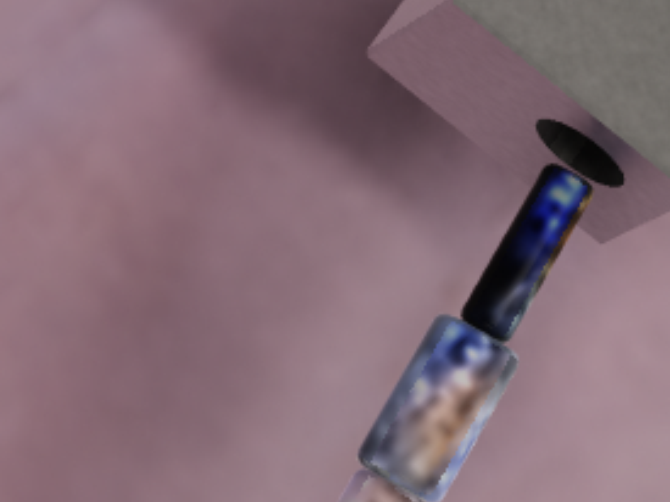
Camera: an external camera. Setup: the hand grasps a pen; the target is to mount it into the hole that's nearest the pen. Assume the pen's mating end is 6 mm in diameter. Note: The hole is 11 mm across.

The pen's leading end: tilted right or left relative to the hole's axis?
left
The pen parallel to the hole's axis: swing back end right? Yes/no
no
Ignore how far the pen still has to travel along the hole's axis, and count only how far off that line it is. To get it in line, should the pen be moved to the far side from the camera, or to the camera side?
To the camera side, 3.3 mm.
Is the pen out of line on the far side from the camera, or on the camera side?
On the far side from the camera, 3.3 mm.
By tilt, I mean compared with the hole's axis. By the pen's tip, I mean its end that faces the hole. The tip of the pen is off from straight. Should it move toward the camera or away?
away
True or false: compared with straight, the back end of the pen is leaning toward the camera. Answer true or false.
false
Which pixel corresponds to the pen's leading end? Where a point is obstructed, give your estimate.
(572, 173)
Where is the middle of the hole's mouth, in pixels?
(580, 153)
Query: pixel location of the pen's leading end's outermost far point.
(570, 175)
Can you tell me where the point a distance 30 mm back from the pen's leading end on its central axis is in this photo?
(429, 423)
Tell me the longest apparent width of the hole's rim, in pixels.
107 px
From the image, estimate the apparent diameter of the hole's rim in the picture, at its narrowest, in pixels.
35 px
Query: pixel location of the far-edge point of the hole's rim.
(569, 167)
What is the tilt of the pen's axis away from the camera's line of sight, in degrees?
85 degrees
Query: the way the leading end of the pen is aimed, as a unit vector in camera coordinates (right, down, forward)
[0.50, -0.86, 0.07]
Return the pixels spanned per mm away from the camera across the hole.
3.1
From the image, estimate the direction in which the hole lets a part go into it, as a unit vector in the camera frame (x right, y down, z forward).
[0.56, -0.77, 0.31]
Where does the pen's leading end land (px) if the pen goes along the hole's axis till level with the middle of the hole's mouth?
(578, 165)
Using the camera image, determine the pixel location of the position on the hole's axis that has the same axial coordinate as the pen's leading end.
(573, 161)
